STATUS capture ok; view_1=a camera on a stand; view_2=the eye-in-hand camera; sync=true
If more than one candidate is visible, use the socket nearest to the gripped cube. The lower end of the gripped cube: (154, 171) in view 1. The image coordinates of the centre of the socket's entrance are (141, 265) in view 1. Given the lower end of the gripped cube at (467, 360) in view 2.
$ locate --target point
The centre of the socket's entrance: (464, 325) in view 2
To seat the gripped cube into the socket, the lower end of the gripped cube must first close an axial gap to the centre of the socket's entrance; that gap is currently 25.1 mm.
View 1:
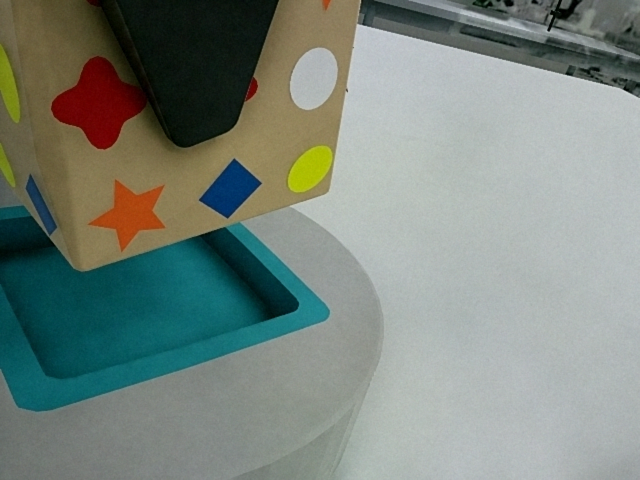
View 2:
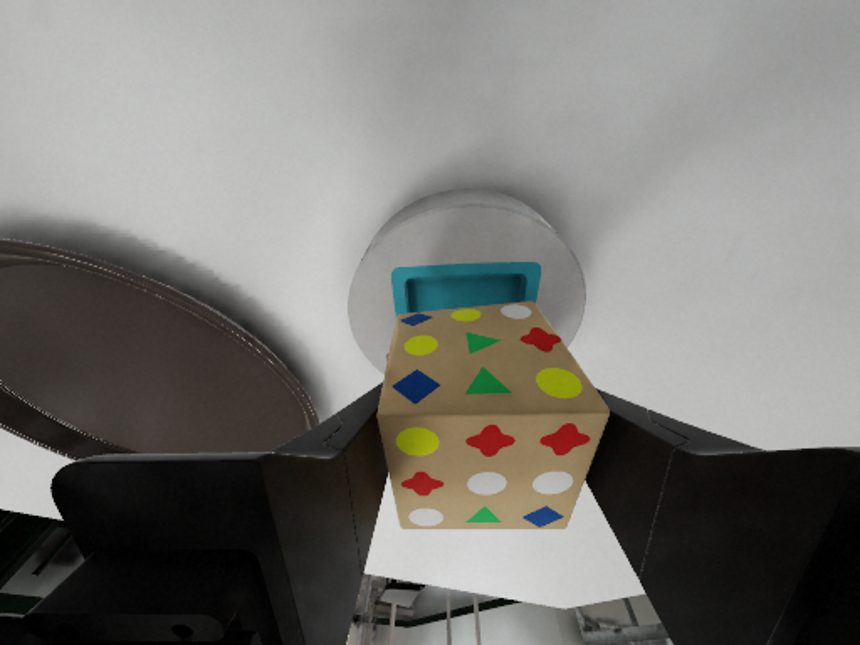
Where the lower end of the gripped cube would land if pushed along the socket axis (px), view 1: (145, 265)
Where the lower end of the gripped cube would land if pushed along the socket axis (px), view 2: (463, 326)
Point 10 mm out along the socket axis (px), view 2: (465, 337)

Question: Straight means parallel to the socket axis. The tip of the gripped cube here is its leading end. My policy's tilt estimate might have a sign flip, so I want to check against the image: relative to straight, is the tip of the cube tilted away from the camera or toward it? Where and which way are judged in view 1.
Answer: The tip is tilted away from the camera.

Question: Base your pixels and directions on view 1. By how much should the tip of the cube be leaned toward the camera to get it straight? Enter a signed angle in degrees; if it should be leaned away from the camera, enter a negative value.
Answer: 3°

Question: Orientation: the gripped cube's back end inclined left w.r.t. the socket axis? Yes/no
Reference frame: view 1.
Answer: Yes

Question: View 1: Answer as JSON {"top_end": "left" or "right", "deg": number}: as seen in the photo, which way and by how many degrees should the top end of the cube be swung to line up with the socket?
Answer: {"top_end": "right", "deg": 6}
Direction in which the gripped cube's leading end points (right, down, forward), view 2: [0.02, -0.50, 0.87]

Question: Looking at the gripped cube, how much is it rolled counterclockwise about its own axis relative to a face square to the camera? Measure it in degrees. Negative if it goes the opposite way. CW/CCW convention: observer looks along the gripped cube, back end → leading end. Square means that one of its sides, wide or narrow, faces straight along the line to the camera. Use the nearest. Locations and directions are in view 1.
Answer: +27
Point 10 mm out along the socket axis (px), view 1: (144, 230)
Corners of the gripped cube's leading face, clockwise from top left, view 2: (396, 312), (533, 299), (526, 400), (416, 408)
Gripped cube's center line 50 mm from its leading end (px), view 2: (483, 462)
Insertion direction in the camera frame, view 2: [0.02, -0.60, 0.80]

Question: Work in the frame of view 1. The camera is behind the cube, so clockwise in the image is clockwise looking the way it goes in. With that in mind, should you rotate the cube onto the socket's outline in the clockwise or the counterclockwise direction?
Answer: Rotate it in the clockwise direction.

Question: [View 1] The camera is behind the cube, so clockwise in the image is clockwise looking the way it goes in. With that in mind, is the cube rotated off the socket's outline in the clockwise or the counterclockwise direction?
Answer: It's rotated off in the counterclockwise direction.

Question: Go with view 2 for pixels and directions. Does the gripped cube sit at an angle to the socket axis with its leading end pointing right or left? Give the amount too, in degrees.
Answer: Left, 1 degree
